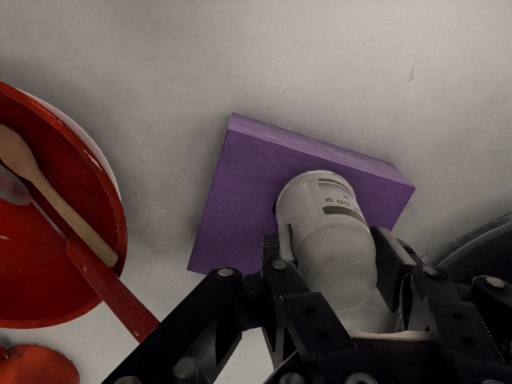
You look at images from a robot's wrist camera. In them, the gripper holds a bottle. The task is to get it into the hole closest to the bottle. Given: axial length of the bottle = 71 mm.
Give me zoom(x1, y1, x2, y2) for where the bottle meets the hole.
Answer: zoom(170, 90, 440, 360)
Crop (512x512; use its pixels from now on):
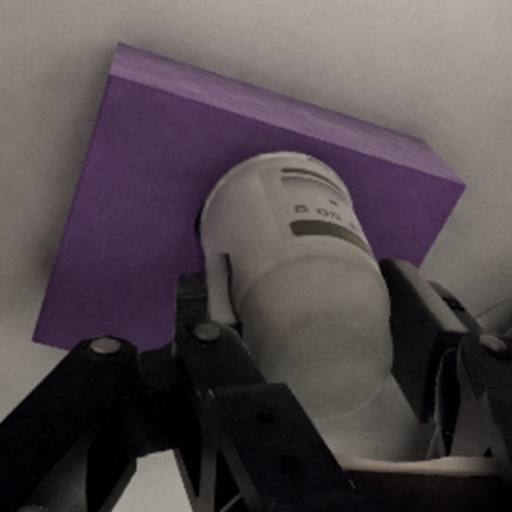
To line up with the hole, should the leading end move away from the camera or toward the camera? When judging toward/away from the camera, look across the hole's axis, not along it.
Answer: away
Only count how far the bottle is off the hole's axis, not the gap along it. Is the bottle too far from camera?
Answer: No
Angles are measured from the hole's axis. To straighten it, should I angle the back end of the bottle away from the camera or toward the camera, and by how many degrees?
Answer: Away from the camera, 4.4 degrees
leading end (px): [275, 224]
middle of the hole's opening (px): [268, 237]
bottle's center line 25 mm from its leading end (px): [288, 263]
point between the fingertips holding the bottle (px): [299, 291]
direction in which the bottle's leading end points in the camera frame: [0.02, -0.37, 0.93]
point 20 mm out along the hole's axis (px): [278, 272]
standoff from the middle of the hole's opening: 4.4 mm
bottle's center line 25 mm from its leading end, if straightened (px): [289, 269]
